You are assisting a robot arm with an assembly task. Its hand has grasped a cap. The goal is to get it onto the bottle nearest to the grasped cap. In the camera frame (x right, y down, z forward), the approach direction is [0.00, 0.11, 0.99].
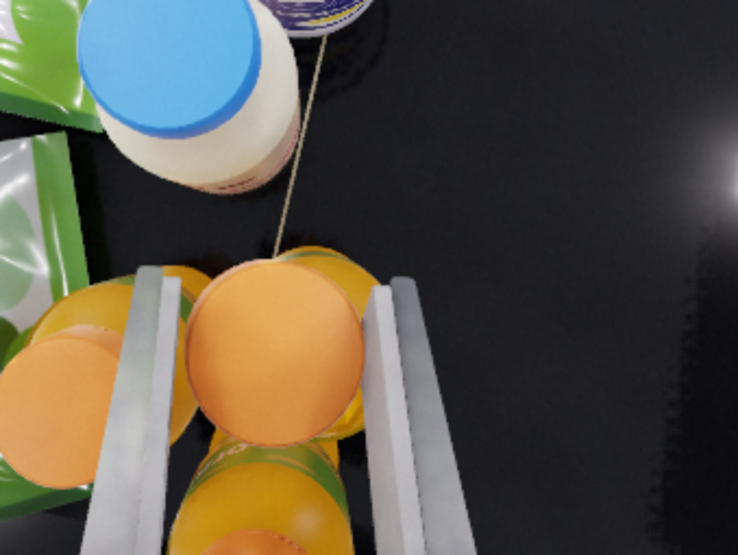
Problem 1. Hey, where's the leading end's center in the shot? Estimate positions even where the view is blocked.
[267, 343]

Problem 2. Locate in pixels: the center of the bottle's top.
[317, 374]

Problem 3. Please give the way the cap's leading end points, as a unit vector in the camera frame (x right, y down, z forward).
[-0.14, 0.15, 0.98]

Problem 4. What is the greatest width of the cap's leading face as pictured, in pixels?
171 px

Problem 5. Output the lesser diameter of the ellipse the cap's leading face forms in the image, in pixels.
164 px

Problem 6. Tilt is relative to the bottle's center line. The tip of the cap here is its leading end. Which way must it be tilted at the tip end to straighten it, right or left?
right

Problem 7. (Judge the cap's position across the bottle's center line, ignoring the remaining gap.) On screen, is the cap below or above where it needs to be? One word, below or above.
above

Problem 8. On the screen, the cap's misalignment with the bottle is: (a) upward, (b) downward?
(a) upward

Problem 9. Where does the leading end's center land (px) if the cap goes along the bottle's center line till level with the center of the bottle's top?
[271, 330]

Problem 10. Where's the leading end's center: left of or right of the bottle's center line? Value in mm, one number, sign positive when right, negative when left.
-10.0

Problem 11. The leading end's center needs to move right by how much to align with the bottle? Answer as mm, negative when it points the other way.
10.0

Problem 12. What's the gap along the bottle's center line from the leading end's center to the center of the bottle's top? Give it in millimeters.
Hard to tell from nearly end-on: roughly 9 to 29 mm. A look from the side would settle it.

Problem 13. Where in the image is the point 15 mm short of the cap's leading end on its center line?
[275, 351]
